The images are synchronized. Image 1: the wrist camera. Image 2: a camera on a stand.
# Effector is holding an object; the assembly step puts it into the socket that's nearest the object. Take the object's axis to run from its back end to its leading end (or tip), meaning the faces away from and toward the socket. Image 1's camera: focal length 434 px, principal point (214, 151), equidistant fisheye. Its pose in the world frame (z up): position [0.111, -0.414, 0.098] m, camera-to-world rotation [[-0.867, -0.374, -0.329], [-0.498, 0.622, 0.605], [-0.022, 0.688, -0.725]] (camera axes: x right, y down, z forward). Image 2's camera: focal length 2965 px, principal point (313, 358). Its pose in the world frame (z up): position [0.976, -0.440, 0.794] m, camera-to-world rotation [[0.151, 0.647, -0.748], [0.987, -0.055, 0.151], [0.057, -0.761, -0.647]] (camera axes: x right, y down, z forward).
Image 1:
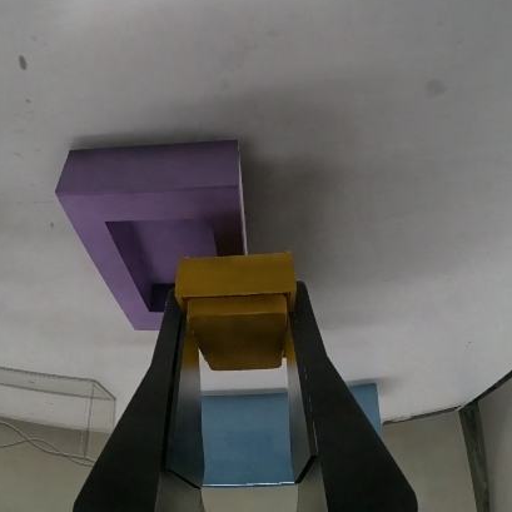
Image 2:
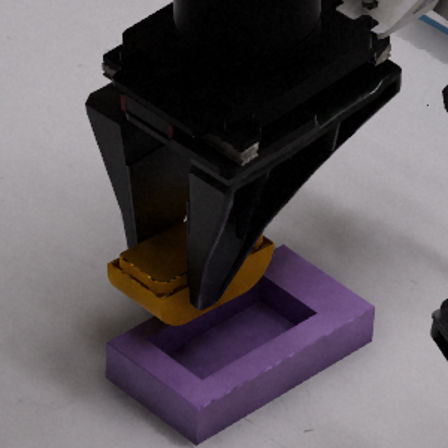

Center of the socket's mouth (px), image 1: (174, 274)
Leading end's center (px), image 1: (240, 281)
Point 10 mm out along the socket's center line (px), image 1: (172, 298)
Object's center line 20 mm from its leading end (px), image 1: (241, 336)
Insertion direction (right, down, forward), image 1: [0.02, -0.69, 0.73]
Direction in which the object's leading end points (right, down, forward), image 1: [0.01, -0.72, 0.69]
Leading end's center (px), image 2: (188, 290)
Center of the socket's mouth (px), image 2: (232, 326)
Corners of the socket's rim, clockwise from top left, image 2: (146, 339), (261, 274), (317, 313), (201, 380)
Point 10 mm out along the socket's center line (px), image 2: (233, 307)
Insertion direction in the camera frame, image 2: [-0.06, 0.76, 0.65]
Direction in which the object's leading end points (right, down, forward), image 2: [-0.09, 0.79, 0.61]
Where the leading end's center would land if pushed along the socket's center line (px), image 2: (188, 300)
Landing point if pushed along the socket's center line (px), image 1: (240, 268)
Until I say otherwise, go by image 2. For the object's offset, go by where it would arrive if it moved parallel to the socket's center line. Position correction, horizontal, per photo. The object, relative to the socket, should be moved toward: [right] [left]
Right
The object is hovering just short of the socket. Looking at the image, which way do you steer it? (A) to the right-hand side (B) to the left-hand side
A
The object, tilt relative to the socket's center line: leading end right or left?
Left
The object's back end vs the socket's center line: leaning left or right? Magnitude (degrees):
Right, 2 degrees
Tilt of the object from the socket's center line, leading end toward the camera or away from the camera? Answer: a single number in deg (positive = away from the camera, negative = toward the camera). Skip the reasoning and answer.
-2
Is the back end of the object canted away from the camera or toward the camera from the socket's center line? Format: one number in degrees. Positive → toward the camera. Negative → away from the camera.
-2
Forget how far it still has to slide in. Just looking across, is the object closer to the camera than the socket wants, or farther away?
farther away
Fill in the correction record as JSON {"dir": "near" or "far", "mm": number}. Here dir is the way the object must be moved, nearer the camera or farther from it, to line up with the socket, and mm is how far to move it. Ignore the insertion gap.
{"dir": "near", "mm": 15}
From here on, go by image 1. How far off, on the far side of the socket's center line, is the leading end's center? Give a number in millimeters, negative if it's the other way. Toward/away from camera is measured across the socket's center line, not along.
-6
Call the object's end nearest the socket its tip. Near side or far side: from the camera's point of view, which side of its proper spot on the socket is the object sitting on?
Near side
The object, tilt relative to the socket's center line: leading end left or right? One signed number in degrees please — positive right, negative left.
-1
